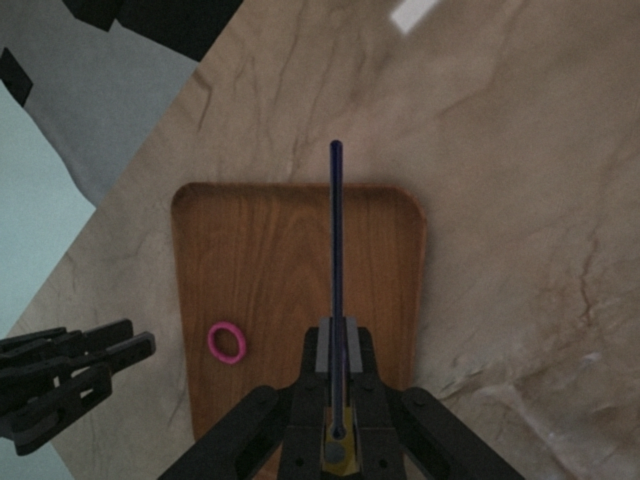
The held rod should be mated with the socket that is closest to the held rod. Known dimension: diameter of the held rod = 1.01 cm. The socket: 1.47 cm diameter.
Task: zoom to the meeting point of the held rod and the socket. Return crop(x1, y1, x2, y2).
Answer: crop(270, 340, 410, 480)
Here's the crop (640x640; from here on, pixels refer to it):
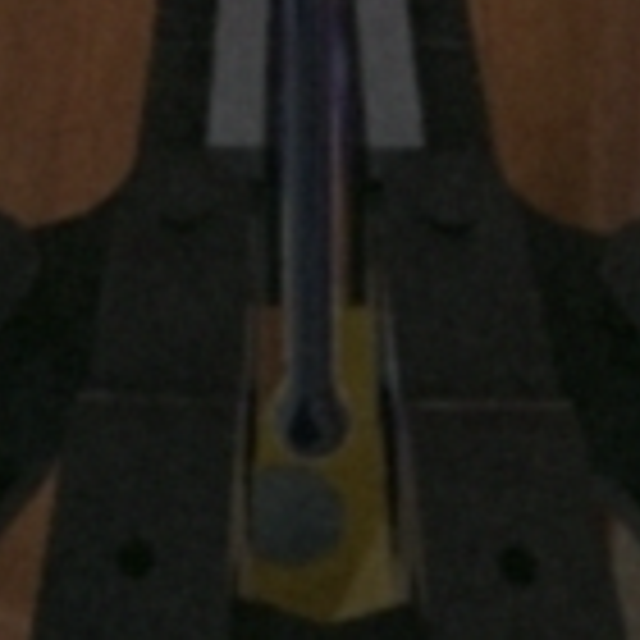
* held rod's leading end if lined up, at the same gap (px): (293, 357)
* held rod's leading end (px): (312, 444)

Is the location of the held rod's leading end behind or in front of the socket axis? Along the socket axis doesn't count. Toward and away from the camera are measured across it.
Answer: in front
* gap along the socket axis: 0.0255 m
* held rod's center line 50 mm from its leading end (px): (309, 84)
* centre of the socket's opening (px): (288, 513)
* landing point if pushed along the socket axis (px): (305, 609)
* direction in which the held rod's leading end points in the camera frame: [0.02, 0.98, 0.21]

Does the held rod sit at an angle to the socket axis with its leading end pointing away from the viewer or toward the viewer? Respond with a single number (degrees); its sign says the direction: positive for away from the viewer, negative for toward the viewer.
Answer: 0
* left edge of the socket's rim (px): (235, 508)
